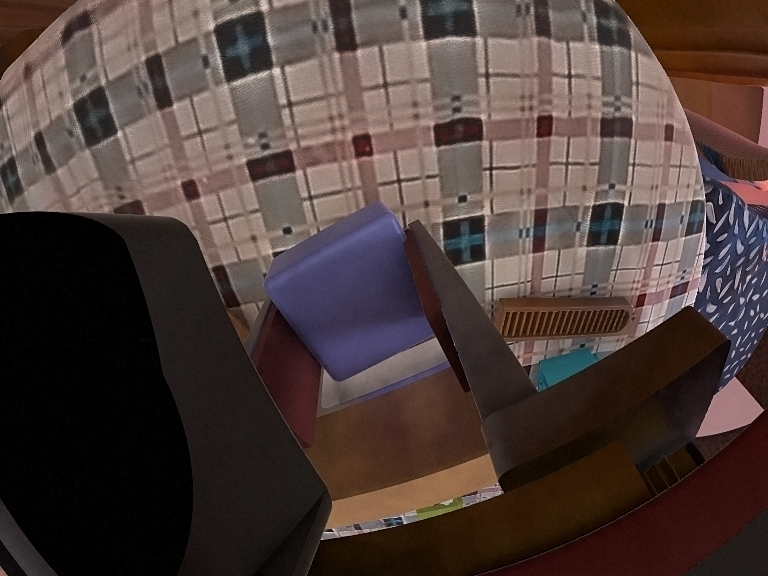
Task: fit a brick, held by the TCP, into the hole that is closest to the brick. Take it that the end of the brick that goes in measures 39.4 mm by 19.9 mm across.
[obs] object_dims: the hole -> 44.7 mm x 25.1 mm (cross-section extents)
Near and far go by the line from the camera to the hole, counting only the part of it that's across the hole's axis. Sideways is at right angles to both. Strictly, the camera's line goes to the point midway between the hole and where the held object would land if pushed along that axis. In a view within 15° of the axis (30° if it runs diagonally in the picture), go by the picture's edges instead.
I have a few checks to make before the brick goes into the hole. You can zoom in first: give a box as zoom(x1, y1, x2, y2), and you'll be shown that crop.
zoom(300, 200, 570, 470)
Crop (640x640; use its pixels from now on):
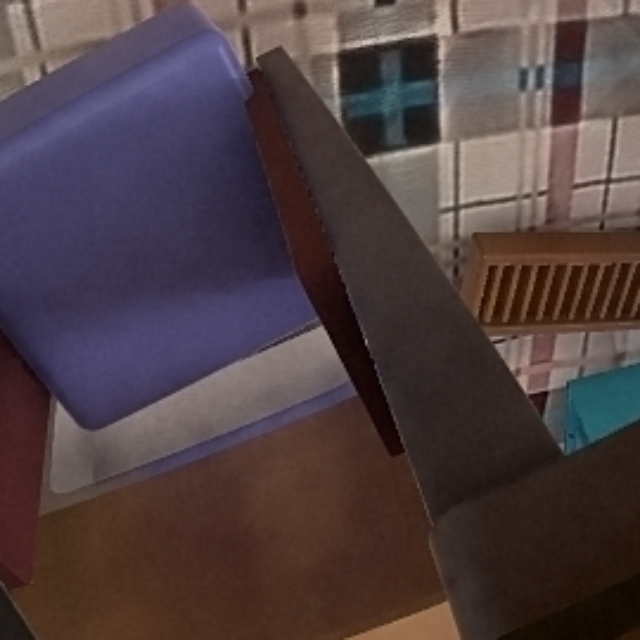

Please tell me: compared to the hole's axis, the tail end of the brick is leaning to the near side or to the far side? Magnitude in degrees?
Far side, 2 degrees

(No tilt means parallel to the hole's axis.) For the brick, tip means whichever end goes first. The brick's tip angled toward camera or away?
toward

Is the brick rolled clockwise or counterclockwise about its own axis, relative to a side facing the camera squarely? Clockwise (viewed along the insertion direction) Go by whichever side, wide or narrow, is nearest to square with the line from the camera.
Clockwise

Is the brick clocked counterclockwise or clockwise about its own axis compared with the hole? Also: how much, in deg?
Counterclockwise, 7 degrees

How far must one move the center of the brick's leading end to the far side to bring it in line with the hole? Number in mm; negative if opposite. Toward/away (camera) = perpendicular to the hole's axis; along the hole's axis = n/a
-0.4

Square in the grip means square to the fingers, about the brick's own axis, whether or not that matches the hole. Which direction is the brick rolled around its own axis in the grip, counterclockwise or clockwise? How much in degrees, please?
Counterclockwise, 8 degrees

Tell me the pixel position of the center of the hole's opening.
[190, 378]

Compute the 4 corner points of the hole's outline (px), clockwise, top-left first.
[58, 376], [319, 263], [360, 377], [48, 498]

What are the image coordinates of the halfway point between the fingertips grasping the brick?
[138, 219]

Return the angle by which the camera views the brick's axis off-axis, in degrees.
55 degrees

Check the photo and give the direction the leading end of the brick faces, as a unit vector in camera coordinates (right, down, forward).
[0.44, 0.78, 0.45]

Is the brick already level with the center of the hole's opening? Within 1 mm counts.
No

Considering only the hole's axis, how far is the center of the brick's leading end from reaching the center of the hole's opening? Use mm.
4.5 mm

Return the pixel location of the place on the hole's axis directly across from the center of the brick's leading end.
[175, 357]

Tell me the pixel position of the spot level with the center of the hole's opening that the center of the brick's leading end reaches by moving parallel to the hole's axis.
[220, 356]
